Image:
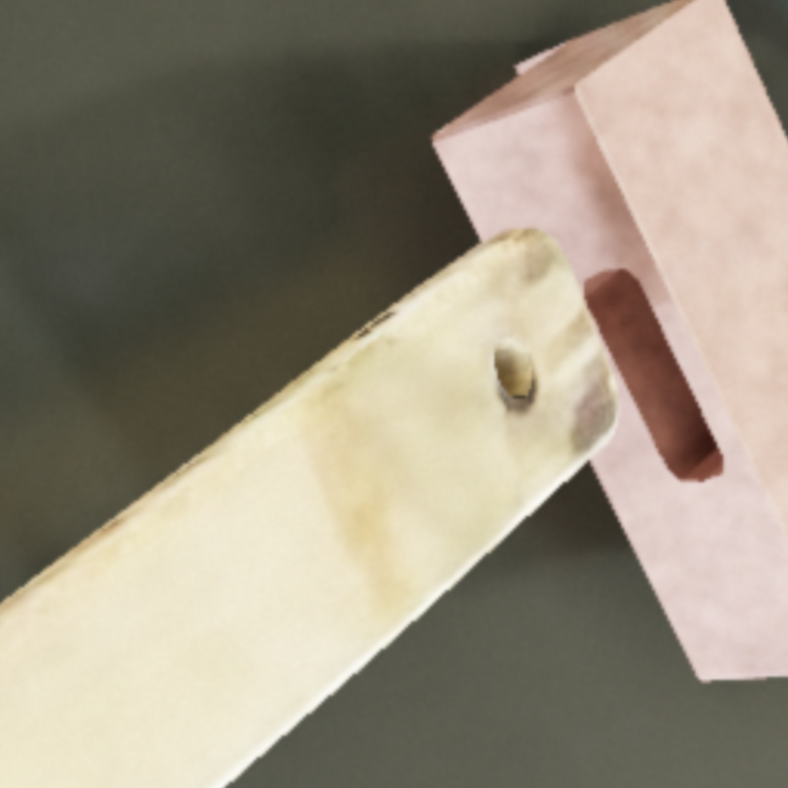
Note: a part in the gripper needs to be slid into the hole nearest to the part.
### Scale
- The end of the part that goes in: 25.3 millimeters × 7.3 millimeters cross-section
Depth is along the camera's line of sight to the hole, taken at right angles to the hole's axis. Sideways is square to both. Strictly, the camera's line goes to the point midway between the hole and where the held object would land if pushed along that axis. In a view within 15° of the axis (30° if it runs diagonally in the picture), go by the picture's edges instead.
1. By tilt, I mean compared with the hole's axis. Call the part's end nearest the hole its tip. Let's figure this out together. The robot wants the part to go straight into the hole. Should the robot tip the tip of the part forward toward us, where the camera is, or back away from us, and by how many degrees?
Forward toward us, 10 degrees.
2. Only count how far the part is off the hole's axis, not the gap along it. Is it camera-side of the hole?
Yes.
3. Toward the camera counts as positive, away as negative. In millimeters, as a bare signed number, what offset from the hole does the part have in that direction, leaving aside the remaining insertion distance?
6.0
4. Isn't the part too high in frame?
Yes
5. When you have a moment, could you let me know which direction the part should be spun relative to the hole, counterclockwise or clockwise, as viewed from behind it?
Counterclockwise
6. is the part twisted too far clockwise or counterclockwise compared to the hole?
clockwise
